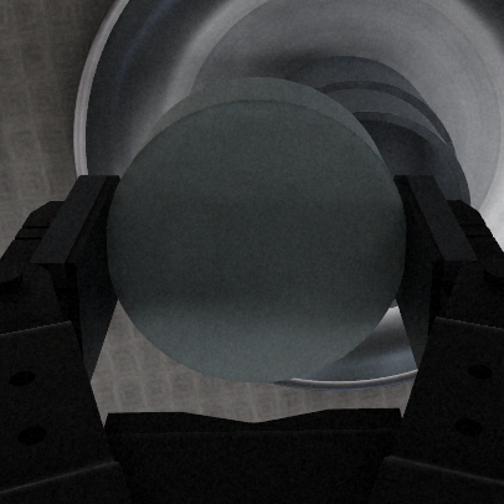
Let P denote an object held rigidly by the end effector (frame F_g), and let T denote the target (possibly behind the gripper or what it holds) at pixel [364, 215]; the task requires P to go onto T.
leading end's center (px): [258, 206]
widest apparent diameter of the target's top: 217 px
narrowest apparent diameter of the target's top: 197 px
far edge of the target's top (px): [376, 312]
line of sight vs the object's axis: 19°
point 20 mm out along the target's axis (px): [376, 255]
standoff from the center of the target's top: 8.7 mm
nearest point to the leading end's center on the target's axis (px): [369, 231]
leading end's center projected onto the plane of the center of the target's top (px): [259, 191]
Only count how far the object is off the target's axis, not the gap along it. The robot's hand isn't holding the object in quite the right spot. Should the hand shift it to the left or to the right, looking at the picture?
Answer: It should shift it to the right.
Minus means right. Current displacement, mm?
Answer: 20.9 mm
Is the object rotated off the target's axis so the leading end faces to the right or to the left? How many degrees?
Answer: left, 1°
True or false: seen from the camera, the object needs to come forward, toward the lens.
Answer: False
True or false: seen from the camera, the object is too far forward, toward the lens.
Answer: True
